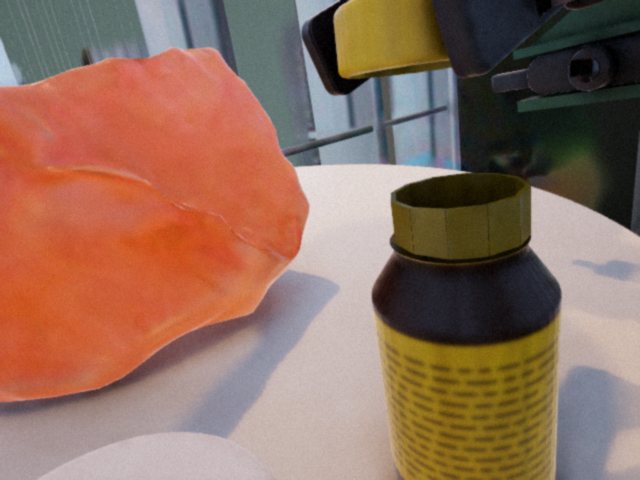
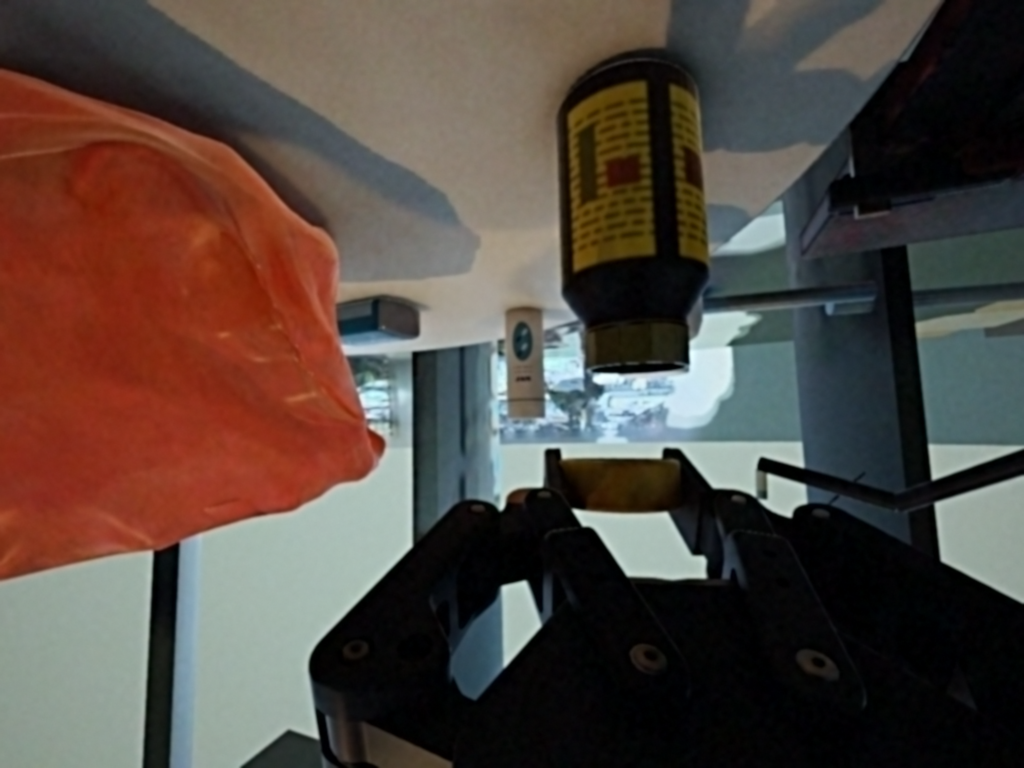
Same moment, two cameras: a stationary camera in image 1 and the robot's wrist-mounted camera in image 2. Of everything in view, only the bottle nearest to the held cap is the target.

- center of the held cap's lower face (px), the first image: [420, 69]
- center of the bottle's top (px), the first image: [456, 188]
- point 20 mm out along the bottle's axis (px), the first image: [452, 112]
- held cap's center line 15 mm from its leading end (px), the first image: [416, 5]
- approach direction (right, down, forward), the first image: [0.16, 0.93, 0.34]
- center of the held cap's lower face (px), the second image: [616, 458]
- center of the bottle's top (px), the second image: [636, 369]
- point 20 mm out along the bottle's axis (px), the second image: [639, 425]
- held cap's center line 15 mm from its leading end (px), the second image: [617, 501]
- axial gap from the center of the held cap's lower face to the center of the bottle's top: 31.4 mm
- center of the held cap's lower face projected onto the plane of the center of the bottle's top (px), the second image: [612, 370]
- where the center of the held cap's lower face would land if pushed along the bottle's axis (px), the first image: [429, 187]
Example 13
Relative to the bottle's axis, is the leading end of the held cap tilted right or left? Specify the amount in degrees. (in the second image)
right, 1°
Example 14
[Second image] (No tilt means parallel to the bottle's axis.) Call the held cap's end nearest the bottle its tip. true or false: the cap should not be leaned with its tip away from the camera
true
